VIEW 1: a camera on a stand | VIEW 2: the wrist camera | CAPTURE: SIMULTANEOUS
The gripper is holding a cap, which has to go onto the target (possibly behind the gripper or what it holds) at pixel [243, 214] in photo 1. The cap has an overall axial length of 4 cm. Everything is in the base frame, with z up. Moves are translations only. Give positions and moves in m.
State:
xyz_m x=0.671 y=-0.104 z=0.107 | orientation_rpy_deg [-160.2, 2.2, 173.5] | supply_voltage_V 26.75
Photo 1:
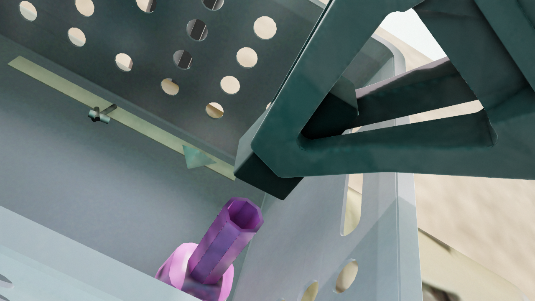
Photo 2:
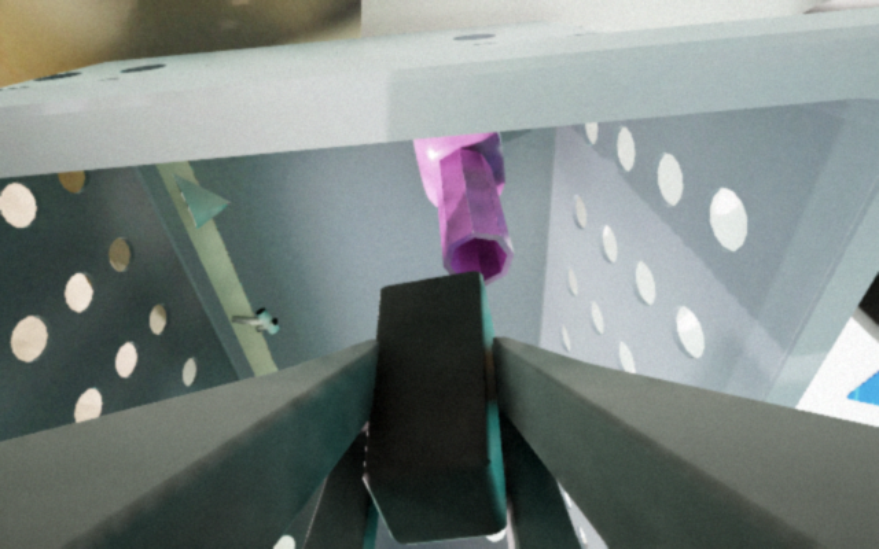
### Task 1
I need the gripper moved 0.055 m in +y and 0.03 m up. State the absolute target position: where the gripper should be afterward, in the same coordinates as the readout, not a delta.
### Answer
x=0.671 y=-0.049 z=0.137
